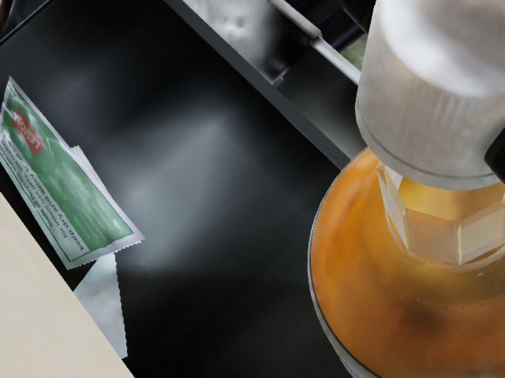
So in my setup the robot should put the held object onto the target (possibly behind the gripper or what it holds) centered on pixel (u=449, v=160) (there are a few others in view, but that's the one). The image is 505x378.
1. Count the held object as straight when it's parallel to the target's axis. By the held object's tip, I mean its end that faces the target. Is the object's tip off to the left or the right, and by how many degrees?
The left, 13°
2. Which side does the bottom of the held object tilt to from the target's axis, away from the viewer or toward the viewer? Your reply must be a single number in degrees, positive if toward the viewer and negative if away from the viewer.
14
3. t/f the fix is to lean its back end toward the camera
true
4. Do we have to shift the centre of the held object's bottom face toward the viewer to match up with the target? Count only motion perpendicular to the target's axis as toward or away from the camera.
yes
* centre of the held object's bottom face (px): (444, 117)
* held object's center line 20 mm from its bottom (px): (470, 39)
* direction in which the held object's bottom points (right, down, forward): [-0.06, 0.56, 0.83]
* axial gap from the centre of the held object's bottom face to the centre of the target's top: 0.0074 m
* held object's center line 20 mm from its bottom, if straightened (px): (442, 66)
